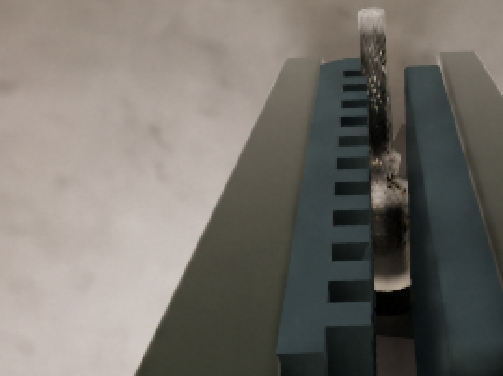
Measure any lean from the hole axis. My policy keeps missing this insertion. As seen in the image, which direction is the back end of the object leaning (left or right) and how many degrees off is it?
Left, 2.9 degrees

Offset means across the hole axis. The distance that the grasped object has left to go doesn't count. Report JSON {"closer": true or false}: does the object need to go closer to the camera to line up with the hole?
{"closer": false}

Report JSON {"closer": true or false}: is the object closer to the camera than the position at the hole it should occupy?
{"closer": true}

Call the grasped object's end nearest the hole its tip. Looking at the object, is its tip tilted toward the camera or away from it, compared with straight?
away
